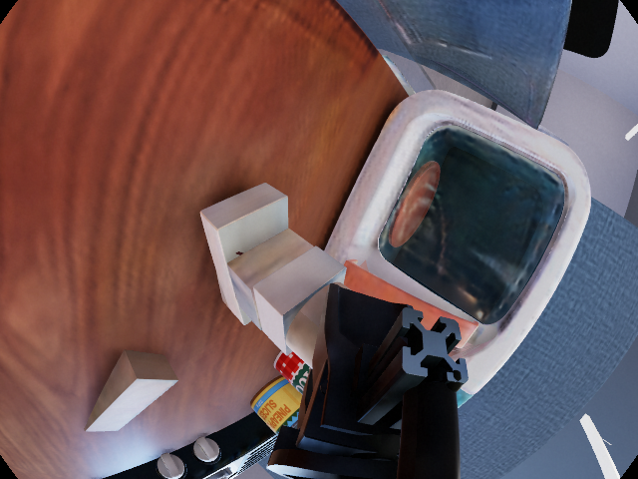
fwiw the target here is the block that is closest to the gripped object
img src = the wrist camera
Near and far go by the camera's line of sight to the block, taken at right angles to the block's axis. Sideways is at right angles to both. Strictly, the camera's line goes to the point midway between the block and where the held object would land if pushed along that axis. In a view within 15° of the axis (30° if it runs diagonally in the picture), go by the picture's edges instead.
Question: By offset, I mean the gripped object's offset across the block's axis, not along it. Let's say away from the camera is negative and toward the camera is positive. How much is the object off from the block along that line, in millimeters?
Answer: +2.5 mm
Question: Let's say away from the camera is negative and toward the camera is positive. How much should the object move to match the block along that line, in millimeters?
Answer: -2.5 mm
